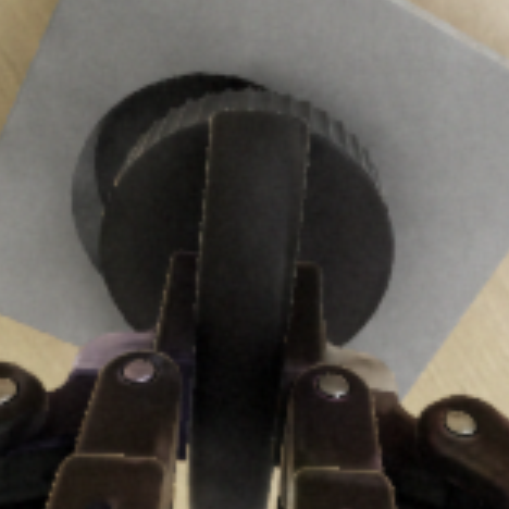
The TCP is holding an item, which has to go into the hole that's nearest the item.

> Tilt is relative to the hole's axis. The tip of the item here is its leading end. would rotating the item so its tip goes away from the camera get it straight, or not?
yes

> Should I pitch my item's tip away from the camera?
Yes.

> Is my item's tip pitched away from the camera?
No.

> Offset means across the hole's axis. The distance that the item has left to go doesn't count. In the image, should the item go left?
Yes
